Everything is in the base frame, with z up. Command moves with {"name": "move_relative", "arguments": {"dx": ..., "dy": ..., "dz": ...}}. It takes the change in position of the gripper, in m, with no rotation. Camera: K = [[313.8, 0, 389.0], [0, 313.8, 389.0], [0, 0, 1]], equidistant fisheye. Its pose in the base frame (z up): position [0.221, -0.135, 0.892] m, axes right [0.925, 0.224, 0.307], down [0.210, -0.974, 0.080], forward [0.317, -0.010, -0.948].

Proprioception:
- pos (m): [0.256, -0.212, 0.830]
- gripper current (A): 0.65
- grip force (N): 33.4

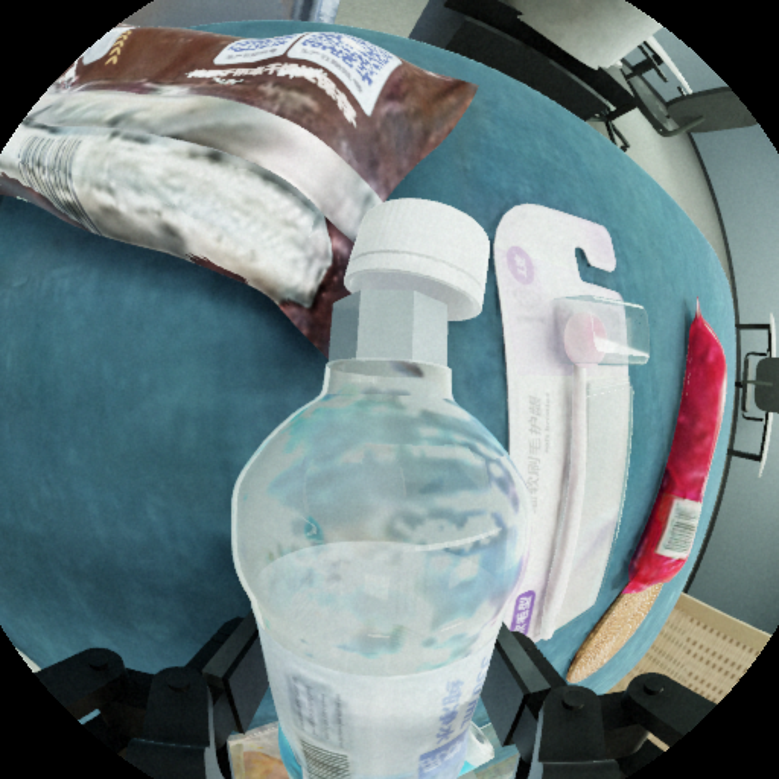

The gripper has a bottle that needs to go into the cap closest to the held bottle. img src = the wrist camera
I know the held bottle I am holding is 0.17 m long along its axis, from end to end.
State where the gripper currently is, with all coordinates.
[0.256, -0.212, 0.830]
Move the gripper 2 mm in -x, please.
{"name": "move_relative", "arguments": {"dx": -0.002, "dy": 0.000, "dz": 0.000}}
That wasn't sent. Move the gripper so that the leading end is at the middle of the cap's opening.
{"name": "move_relative", "arguments": {"dx": 0.004, "dy": 0.004, "dz": 0.001}}
